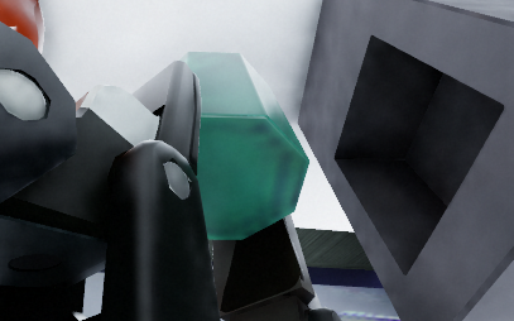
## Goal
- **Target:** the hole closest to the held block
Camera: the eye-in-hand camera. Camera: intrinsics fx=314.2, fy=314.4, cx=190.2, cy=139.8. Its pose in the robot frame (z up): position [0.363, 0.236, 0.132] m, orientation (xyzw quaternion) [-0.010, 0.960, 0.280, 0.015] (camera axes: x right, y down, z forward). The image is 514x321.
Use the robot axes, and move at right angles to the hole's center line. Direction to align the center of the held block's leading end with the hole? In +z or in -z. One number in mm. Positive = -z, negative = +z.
-11.6
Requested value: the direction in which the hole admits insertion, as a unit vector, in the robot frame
[-1.00, -0.01, 0.00]
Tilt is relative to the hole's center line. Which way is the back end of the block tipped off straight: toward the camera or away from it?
The back end is tipped toward the camera.
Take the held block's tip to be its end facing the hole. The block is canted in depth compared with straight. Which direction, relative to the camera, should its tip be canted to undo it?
Toward the camera
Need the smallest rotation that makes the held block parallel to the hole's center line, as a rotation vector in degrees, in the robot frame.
[0, 3, 2]
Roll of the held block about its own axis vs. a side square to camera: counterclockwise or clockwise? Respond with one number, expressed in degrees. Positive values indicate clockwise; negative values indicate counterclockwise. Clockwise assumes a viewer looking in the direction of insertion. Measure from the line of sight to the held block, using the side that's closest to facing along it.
+32.9
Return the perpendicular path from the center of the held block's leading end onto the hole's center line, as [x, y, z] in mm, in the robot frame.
[0.1, -7.2, 11.6]
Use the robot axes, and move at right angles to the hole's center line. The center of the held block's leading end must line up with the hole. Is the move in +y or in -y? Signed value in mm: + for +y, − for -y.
-7.2
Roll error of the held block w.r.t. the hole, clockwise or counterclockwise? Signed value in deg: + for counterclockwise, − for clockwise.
-1.3
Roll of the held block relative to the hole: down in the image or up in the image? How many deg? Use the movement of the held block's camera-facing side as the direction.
Down, 1.3°
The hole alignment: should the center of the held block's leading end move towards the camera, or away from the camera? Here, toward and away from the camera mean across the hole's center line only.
Towards
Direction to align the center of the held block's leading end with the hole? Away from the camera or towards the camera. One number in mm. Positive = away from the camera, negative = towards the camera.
-13.7
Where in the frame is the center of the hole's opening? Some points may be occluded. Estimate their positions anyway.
(386, 142)
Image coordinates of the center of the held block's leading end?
(280, 140)
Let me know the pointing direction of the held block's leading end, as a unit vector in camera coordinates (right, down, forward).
[1.00, 0.02, 0.03]
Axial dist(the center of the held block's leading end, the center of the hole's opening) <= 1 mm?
No
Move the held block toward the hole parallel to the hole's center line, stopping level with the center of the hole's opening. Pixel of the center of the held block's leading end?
(357, 141)
